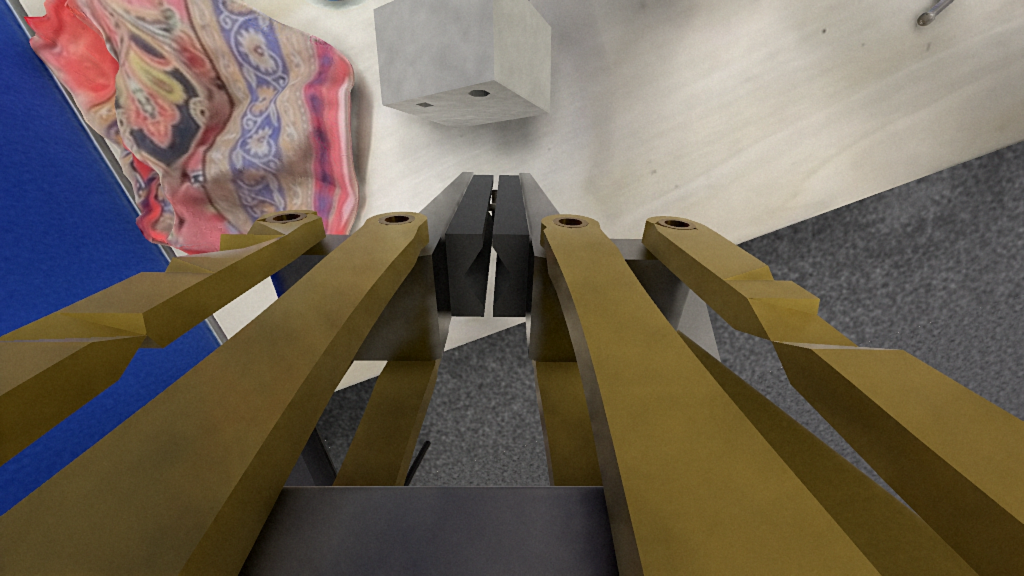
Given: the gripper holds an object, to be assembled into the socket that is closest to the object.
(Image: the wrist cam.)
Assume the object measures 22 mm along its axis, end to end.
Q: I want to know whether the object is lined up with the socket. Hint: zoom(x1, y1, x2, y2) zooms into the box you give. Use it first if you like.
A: zoom(410, 50, 580, 220)
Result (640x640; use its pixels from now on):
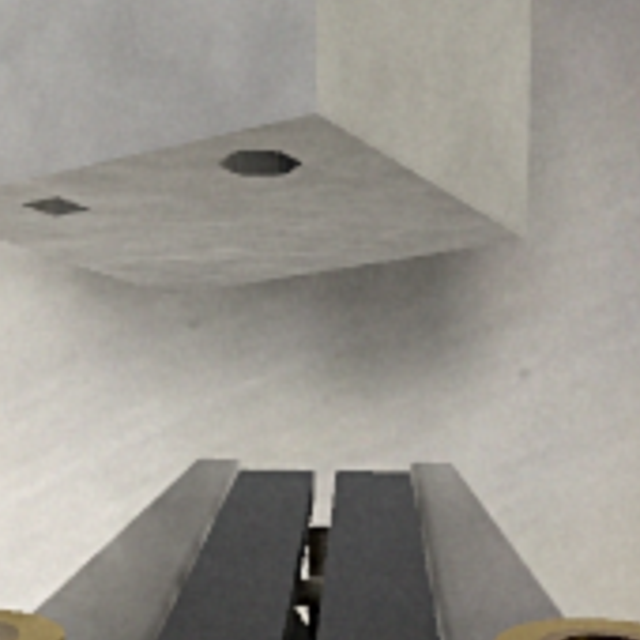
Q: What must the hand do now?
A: Tilt the object's back end 2 degrees farther from the camera, pivoting on its leading end. Move the object 5.4 mm left and 2.2 mm farther from the camera. Then slide it straight in.
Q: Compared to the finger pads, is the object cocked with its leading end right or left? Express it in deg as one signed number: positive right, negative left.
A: -1
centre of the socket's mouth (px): (259, 163)
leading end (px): (322, 526)
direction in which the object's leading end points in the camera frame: [0.00, -0.98, -0.19]
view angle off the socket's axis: 73 degrees
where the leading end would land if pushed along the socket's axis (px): (314, 156)
